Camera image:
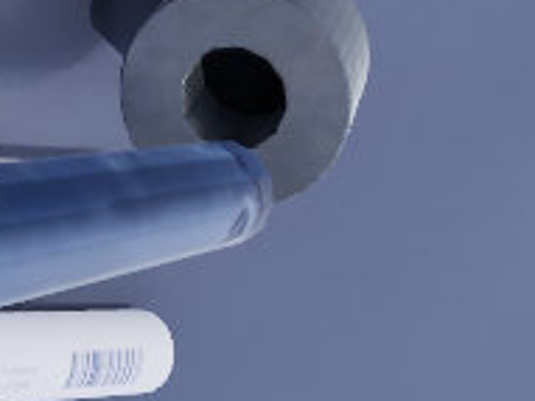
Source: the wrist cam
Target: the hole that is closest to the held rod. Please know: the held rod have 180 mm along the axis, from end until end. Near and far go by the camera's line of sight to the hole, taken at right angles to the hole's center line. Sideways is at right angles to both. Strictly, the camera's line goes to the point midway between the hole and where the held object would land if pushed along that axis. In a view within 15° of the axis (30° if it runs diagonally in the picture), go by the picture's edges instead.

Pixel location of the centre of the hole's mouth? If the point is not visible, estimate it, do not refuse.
(232, 98)

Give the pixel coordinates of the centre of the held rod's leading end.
(223, 192)

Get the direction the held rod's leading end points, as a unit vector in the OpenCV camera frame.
[0.45, 0.07, 0.89]

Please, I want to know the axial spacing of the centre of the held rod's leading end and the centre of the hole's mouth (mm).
21.8 mm

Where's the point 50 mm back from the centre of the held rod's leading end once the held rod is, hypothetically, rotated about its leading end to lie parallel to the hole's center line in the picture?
(148, 336)

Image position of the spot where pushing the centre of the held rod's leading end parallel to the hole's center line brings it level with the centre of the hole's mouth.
(248, 145)

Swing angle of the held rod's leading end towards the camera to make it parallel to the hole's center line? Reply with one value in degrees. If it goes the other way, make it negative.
8

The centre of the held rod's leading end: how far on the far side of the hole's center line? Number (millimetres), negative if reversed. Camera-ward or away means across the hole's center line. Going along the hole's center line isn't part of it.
5.2

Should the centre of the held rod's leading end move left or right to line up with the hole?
left

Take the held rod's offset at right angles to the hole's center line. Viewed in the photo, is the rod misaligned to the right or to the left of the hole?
Right

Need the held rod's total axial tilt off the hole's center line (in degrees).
17°
